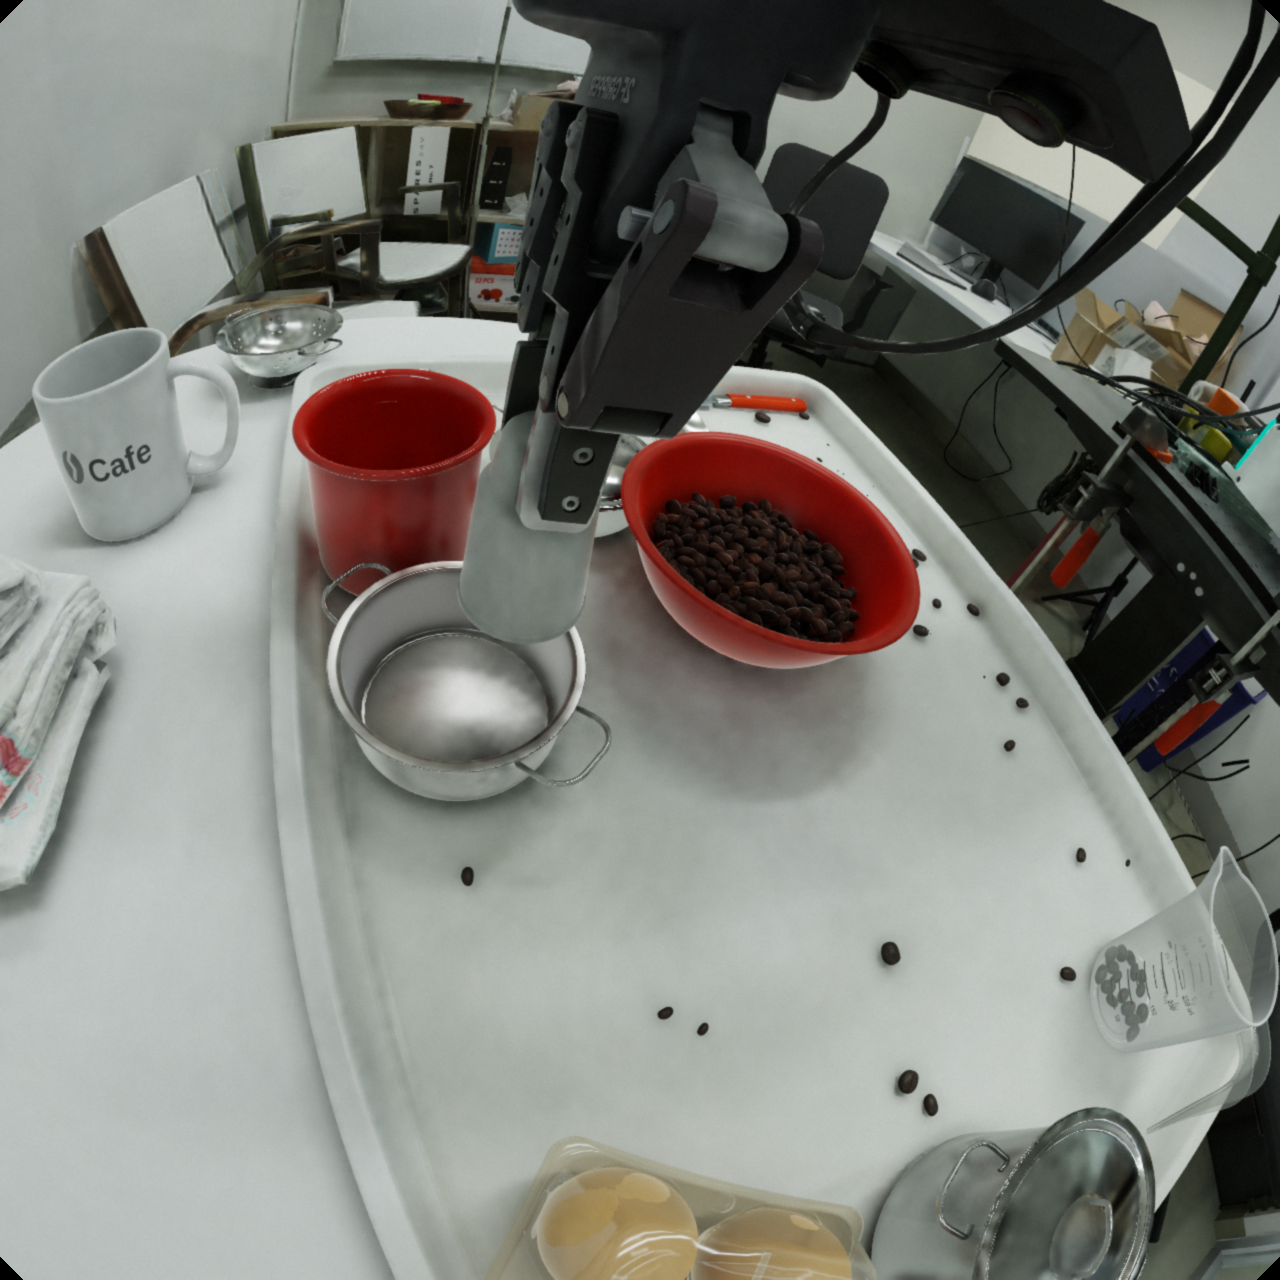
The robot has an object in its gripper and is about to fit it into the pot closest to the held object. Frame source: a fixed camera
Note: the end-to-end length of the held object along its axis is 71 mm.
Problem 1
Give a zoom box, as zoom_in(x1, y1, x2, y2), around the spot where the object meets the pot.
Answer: zoom_in(180, 270, 740, 830)
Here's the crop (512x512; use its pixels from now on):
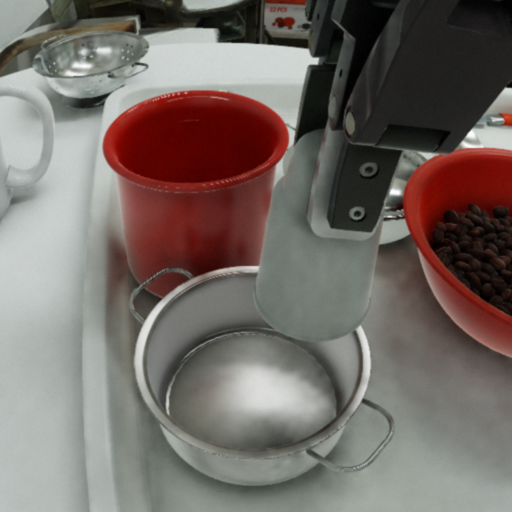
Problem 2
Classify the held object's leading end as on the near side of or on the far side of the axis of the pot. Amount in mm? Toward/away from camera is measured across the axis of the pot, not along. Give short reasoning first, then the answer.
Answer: Bottom at x=312, y=296, pot at x=252, y=350
Gap along the axis ≈ 19.7 mm
Pushed straight in, it lands at x=307, y=327
Its miss has a component of 27.0 px to the far side
Scale that way ≈ 1.88 px/mm
Offset = 27.0 / 1.88 = 14.4 mm
So: 14.4 mm to the far side
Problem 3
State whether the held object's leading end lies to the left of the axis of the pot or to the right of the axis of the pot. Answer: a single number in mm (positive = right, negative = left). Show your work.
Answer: Bottom at x=312, y=296, pot at x=252, y=350
Gap along the axis ≈ 19.7 mm
Pushed straight in, it lands at x=307, y=327
Its miss has a component of 52.9 px right
Scale that way ≈ 2.38 px/mm
Offset = 52.9 / 2.38 = 22.2 mm
So: +22.2
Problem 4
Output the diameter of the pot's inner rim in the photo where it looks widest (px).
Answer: 218
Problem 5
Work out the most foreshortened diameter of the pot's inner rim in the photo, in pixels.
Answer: 176
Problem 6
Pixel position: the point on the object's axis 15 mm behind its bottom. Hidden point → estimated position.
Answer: x=316, y=269
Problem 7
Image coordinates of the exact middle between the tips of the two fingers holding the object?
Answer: x=330, y=190
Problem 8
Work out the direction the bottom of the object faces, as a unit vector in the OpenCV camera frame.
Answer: [-0.25, 0.62, 0.74]
